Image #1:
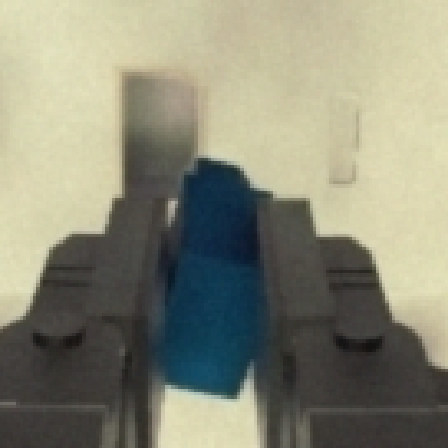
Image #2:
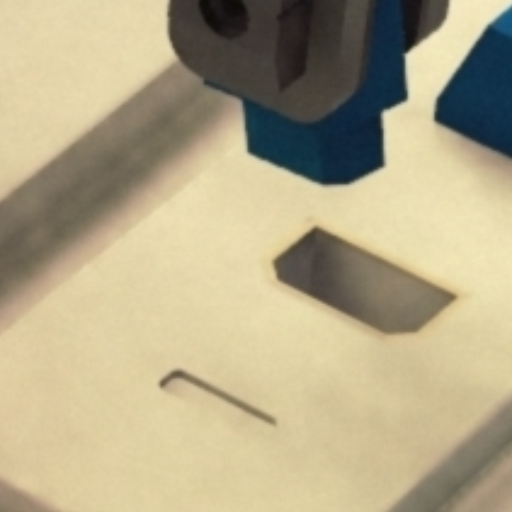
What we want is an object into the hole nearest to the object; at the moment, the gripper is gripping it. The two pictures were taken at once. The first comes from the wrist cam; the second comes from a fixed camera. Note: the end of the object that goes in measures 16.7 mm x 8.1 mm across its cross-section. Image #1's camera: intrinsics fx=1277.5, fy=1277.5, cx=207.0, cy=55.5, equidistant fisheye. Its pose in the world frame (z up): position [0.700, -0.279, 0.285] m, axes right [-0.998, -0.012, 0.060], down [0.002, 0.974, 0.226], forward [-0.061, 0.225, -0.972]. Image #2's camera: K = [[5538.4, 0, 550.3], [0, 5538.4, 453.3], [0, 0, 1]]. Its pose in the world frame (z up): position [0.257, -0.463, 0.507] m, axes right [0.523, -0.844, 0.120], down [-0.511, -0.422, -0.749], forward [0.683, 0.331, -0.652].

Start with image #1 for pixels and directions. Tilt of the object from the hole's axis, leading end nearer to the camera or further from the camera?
nearer

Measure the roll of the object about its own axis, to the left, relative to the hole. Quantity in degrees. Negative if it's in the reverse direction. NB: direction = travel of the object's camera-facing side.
-13

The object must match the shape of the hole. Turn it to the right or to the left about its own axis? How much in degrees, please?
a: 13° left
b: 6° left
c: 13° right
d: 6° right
a

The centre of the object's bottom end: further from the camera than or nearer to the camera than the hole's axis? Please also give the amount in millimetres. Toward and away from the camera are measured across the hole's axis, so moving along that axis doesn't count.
further, 5.7 mm

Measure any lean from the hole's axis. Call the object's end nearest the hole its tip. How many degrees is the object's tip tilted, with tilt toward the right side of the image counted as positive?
5°

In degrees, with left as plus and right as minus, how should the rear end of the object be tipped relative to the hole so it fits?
-5°

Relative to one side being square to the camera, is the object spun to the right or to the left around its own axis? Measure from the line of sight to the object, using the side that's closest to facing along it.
right
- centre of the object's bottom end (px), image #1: [210, 212]
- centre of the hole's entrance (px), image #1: [160, 136]
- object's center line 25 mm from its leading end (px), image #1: [210, 325]
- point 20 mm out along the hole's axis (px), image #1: [163, 178]
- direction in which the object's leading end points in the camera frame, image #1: [0.01, -0.45, 0.89]
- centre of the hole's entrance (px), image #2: [360, 283]
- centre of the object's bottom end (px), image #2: [310, 157]
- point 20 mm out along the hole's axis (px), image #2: [377, 148]
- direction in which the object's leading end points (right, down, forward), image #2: [0.05, 0.86, 0.51]
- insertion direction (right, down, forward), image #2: [-0.12, 0.75, 0.65]
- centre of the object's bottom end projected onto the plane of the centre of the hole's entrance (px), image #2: [294, 293]
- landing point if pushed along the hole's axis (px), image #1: [202, 167]

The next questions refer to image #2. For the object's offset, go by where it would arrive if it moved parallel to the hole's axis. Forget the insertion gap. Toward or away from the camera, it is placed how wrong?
Too much toward the camera

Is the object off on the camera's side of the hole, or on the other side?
the camera's side
